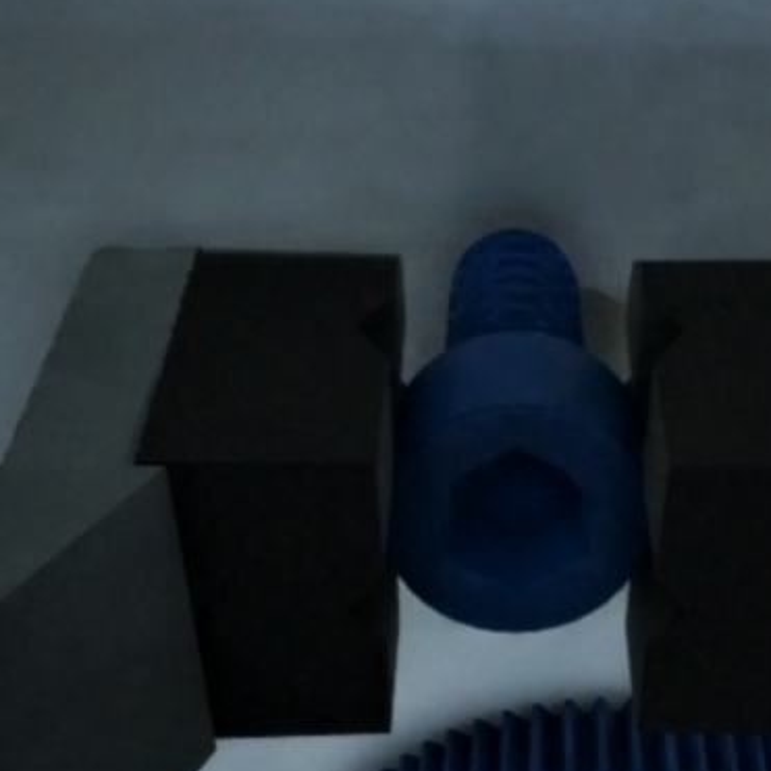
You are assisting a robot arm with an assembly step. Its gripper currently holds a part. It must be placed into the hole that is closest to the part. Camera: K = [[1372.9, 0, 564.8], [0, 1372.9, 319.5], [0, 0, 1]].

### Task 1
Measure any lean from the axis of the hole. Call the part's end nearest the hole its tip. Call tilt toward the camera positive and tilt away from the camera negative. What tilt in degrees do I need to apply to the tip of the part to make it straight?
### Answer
+11°

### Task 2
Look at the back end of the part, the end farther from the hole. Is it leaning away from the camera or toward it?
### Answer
Toward it

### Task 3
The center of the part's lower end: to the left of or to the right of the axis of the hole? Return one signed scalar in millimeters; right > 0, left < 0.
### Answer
-3.9

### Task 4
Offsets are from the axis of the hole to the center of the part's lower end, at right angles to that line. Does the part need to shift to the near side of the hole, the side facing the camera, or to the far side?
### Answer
far
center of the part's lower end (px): (514, 288)
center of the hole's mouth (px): (572, 342)
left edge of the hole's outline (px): (508, 341)
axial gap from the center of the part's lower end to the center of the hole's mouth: 3.9 mm
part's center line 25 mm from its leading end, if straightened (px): (504, 571)
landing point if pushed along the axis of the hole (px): (516, 255)
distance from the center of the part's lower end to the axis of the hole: 8.2 mm
